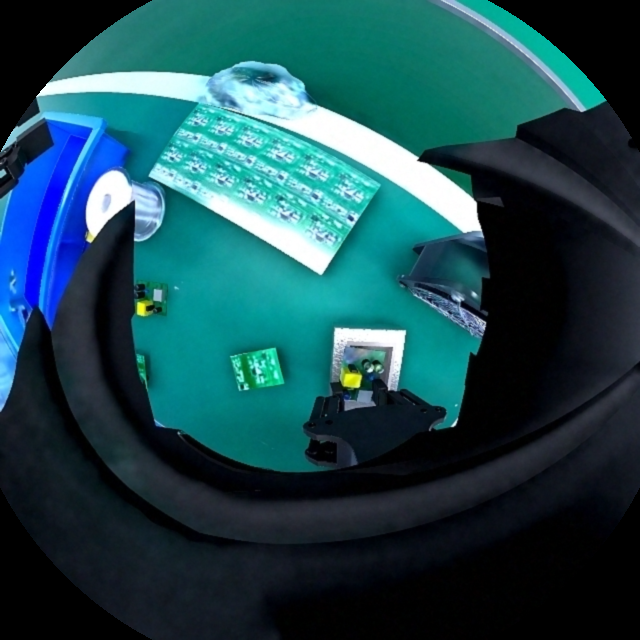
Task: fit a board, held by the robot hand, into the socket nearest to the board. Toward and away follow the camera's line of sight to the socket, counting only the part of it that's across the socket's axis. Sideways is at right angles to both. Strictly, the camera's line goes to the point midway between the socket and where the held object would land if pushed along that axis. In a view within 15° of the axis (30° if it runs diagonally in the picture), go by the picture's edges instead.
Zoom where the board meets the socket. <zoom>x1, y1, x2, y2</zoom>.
<zoom>270, 290, 400, 420</zoom>
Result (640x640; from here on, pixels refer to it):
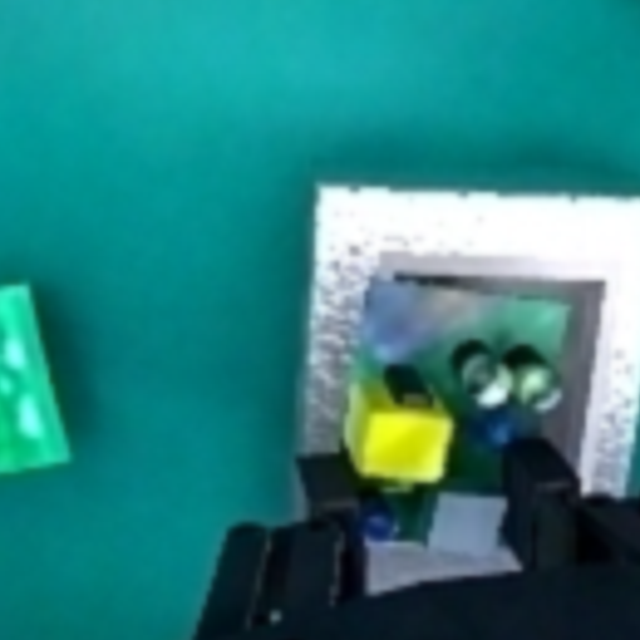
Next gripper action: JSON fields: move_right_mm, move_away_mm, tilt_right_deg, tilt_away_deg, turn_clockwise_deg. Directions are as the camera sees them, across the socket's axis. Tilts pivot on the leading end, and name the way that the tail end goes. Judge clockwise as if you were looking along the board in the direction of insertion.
{"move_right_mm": 8.0, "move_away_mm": 7.8, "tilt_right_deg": -6, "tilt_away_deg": 0, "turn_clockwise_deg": -6}
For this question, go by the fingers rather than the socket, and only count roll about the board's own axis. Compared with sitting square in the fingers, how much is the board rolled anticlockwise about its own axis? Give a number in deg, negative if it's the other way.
-10
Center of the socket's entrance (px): [487, 407]
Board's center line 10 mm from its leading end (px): [458, 441]
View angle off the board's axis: 26°
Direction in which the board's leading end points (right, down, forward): [-0.08, -0.16, 0.98]
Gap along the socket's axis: 14 mm
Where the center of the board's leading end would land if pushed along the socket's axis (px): [433, 388]
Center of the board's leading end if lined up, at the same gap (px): [500, 439]
